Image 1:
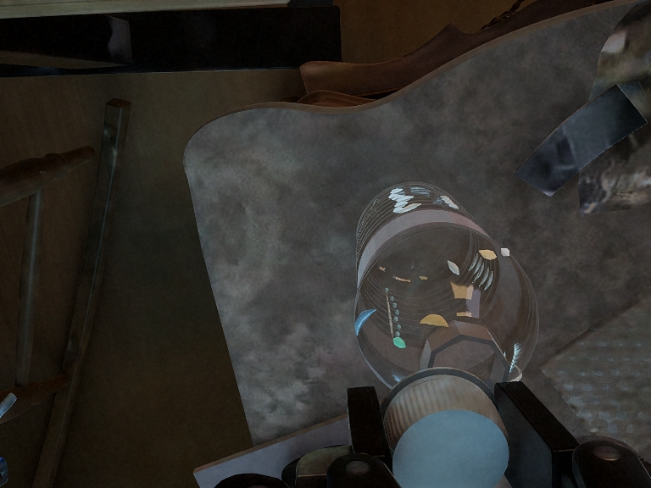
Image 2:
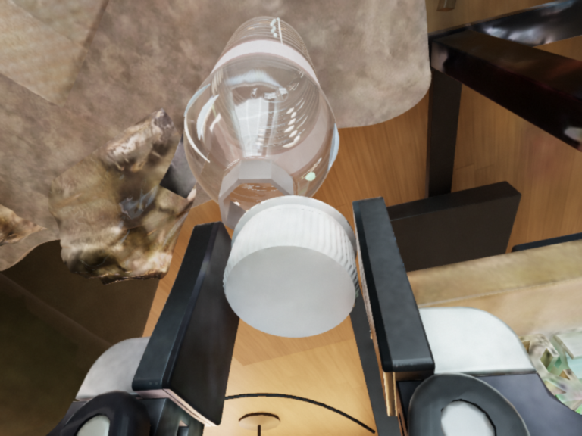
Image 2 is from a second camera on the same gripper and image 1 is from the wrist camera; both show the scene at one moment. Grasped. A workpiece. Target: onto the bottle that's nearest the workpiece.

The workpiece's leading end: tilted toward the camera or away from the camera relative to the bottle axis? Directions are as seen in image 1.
Toward

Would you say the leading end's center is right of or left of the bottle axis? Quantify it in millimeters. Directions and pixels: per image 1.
11 mm left

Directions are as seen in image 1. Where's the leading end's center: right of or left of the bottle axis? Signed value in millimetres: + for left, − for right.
11
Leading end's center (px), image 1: [437, 419]
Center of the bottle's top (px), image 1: [467, 374]
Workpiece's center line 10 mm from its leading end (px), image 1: [445, 444]
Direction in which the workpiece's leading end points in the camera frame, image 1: [-0.03, -0.33, 0.94]
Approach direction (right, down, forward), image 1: [0.05, -0.22, 0.97]
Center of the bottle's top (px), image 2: [257, 210]
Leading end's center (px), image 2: [293, 249]
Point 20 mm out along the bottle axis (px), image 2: [254, 256]
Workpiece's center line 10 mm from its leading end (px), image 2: [291, 277]
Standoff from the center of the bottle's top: 22 mm
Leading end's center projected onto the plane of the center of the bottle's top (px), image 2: [290, 197]
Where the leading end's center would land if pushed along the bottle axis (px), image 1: [428, 382]

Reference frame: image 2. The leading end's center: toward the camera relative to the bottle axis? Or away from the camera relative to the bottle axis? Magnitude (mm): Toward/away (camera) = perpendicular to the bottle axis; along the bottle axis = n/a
5 mm toward

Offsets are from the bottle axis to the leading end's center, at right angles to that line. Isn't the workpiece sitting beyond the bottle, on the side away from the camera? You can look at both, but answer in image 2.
No

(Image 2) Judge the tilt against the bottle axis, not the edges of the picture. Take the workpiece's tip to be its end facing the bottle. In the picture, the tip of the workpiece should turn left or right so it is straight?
left

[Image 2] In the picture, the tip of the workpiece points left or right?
right
